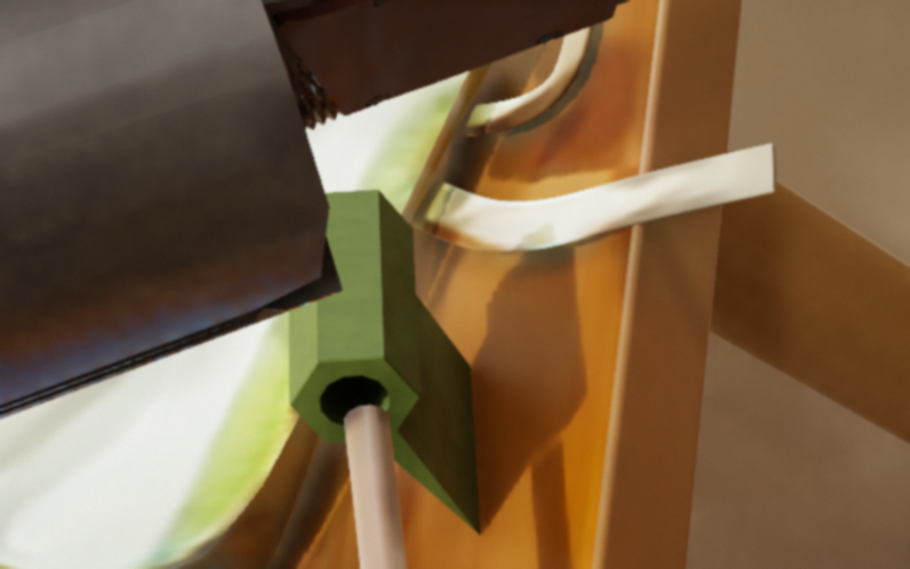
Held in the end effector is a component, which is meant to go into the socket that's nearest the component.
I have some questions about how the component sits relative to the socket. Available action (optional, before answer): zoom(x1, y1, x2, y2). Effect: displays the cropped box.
zoom(280, 310, 480, 510)
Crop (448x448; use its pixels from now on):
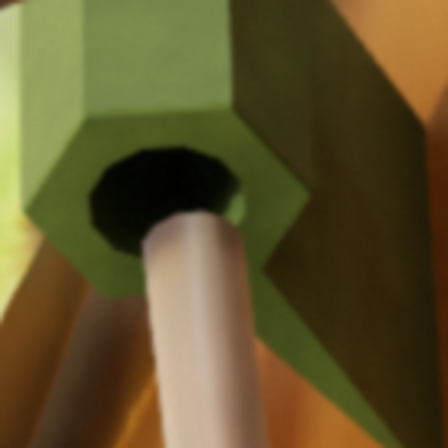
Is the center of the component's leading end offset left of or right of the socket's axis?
Right
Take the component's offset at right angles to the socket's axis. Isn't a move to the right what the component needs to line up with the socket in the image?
No
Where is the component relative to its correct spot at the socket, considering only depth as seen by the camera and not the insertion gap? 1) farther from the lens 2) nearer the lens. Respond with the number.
1
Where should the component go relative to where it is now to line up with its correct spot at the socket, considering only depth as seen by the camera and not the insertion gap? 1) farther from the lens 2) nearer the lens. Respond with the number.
2
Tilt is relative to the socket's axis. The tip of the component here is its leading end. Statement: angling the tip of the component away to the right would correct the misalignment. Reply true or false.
true
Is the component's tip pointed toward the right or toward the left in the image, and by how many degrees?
Toward the left, 3.3°
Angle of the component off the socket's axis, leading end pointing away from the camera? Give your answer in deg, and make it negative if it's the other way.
-3.3
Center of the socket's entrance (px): (167, 204)
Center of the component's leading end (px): (192, 243)
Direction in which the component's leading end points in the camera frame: [-0.10, -0.70, 0.71]
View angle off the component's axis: 47.1 degrees
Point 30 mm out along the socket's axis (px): (172, 444)
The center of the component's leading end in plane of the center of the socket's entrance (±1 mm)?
No
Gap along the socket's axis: 4.3 mm
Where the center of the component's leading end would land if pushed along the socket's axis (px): (191, 209)
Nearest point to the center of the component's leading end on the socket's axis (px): (167, 238)
